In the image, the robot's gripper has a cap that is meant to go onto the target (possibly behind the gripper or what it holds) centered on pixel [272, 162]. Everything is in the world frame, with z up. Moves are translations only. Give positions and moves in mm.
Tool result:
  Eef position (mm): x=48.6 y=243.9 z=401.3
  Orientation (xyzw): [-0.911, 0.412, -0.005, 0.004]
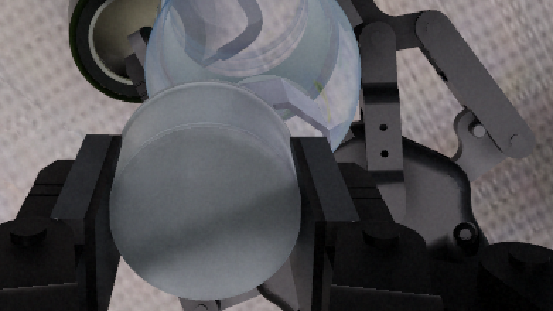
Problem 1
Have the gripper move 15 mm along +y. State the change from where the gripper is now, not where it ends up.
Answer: x=0.0 y=15.0 z=0.0
